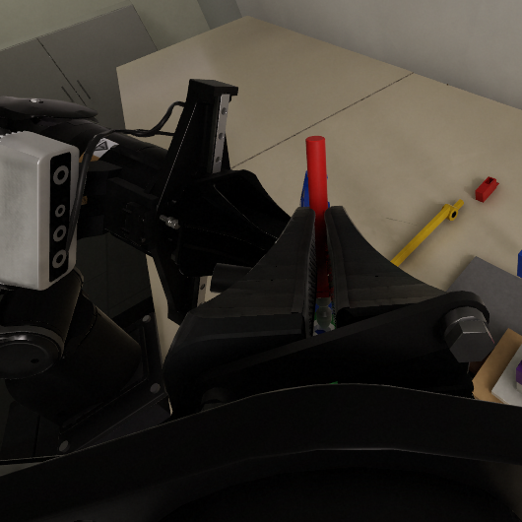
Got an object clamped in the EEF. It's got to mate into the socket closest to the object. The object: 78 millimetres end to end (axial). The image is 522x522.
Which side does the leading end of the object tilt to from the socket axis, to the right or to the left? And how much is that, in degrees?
13 degrees right

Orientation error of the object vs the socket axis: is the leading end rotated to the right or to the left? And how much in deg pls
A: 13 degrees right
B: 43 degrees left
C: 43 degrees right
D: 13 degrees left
A

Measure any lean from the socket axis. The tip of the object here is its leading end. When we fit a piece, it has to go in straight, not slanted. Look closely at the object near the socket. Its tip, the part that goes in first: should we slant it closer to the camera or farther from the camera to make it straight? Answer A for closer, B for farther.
A

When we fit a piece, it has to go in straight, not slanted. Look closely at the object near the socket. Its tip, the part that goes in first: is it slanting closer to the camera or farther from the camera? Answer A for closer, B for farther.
B
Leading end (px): [324, 326]
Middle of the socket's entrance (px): [322, 330]
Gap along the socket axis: 2 mm
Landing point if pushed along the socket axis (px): [323, 330]
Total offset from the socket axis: 0 mm
